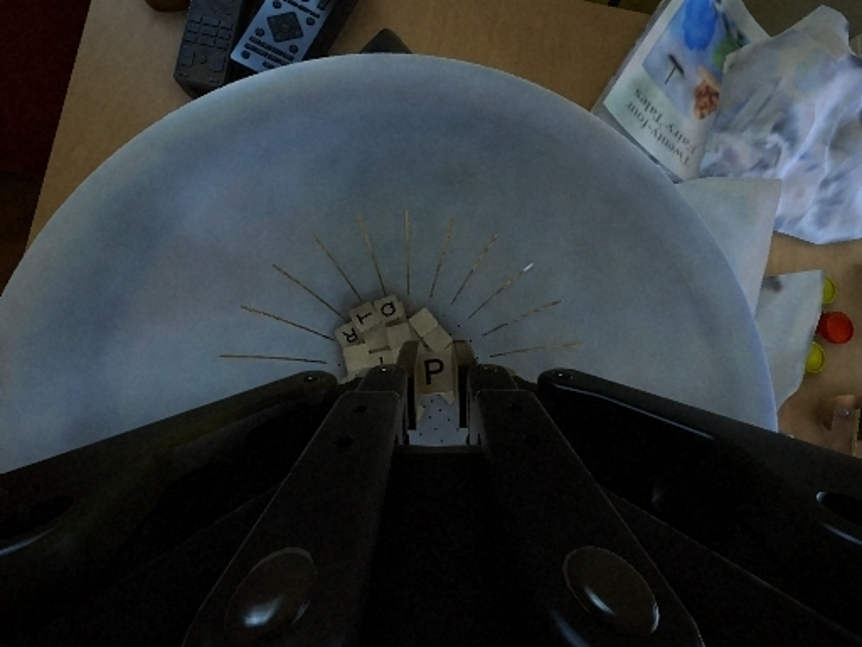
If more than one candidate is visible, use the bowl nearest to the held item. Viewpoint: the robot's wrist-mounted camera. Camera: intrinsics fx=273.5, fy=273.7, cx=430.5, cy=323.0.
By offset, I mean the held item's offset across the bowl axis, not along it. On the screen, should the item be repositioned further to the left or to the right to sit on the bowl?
It should be repositioned further to the left.
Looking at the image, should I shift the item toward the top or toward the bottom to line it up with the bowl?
Shift it toward the bottom of the image.
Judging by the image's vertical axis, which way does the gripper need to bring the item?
Down
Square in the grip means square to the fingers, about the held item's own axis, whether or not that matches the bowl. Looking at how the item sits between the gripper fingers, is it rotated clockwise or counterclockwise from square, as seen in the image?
Counterclockwise
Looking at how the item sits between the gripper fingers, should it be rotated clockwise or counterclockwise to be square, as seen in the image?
Clockwise
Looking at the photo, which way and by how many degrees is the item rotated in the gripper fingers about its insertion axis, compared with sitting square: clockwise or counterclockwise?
counterclockwise, 8°
